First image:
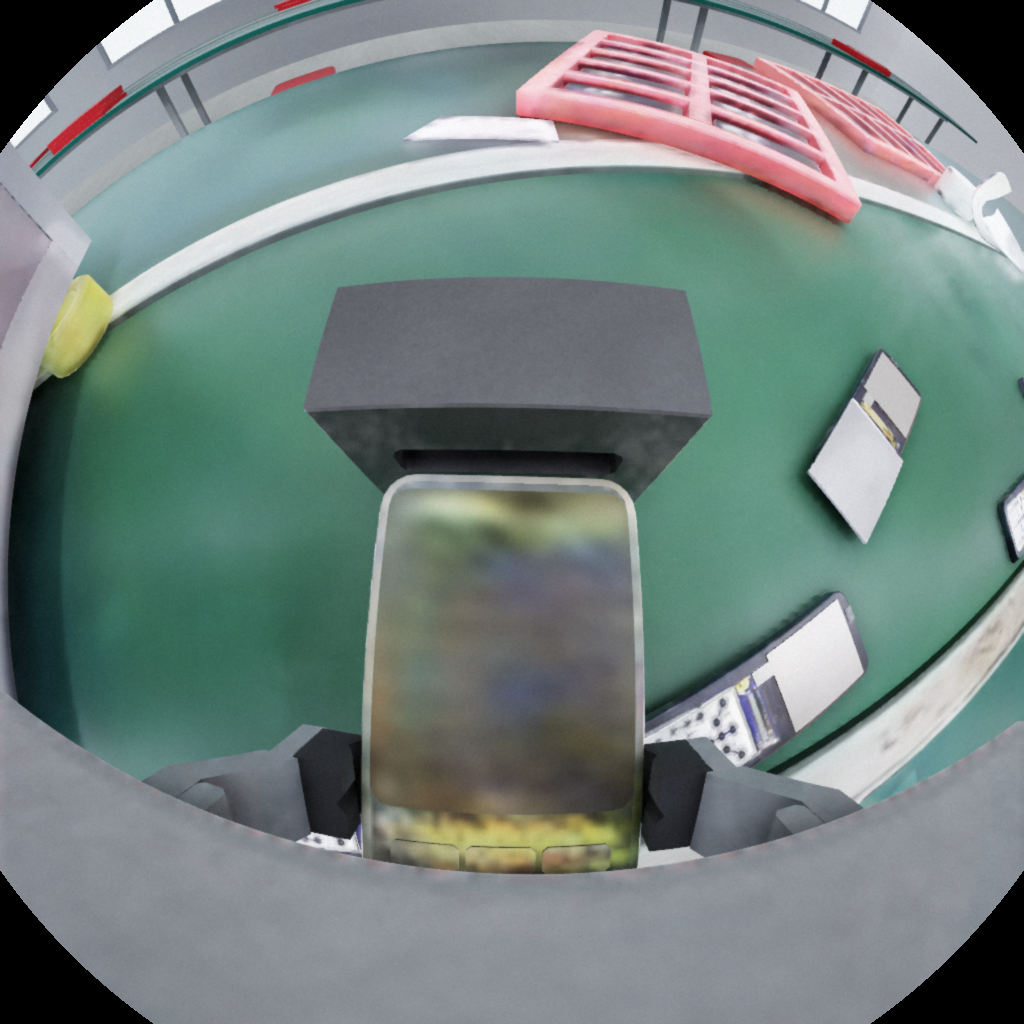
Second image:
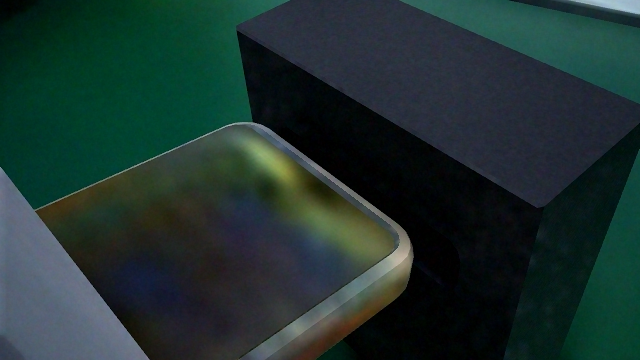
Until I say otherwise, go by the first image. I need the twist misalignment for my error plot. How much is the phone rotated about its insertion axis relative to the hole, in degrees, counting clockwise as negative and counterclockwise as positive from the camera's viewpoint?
-2°
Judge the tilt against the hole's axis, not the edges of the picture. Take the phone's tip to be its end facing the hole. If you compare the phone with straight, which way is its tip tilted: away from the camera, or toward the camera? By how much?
Away from the camera, 6 degrees
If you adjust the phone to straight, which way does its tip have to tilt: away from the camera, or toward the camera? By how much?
Toward the camera, 6 degrees
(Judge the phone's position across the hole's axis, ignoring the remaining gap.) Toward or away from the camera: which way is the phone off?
Toward the camera
